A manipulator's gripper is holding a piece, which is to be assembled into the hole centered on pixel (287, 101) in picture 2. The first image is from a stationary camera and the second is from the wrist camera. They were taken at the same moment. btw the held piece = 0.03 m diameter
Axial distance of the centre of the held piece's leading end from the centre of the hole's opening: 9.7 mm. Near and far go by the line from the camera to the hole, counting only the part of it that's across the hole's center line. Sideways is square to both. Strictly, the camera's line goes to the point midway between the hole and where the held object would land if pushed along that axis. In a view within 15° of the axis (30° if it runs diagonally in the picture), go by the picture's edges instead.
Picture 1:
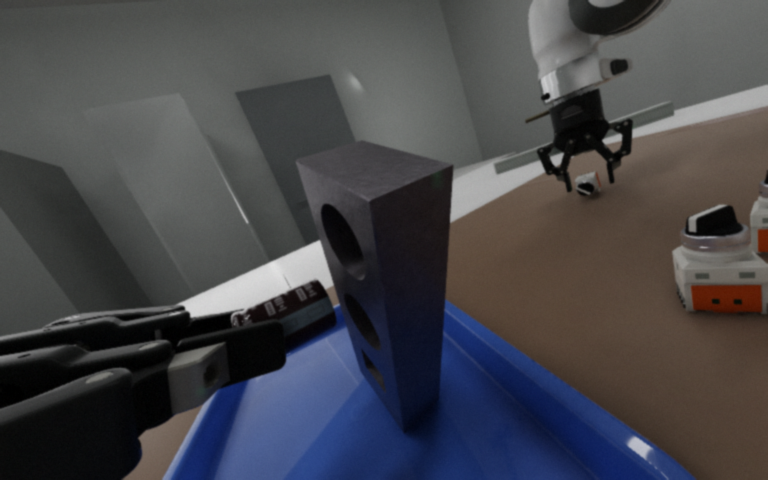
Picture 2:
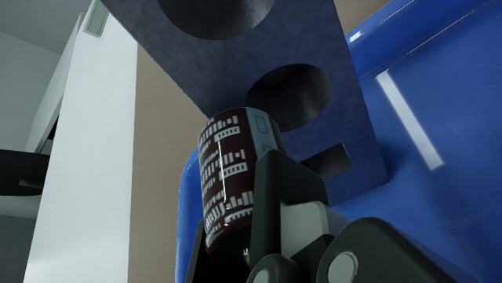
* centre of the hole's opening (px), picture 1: (361, 321)
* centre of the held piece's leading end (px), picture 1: (325, 301)
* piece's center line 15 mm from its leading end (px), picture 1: (299, 314)
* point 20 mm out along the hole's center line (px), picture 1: (328, 343)
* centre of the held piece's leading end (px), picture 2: (238, 137)
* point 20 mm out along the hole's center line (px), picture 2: (304, 139)
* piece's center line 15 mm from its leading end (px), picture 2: (244, 167)
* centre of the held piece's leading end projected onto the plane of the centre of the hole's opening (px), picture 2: (233, 119)
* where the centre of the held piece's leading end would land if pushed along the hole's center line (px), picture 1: (340, 292)
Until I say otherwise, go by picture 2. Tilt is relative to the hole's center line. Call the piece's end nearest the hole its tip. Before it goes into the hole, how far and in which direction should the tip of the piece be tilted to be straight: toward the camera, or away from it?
5° toward the camera
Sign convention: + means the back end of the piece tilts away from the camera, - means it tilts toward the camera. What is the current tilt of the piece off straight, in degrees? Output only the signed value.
-5
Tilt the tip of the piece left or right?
Left
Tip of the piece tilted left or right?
Right
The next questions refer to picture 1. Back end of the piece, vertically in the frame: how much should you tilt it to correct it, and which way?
4°, down
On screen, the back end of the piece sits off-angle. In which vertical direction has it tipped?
Up
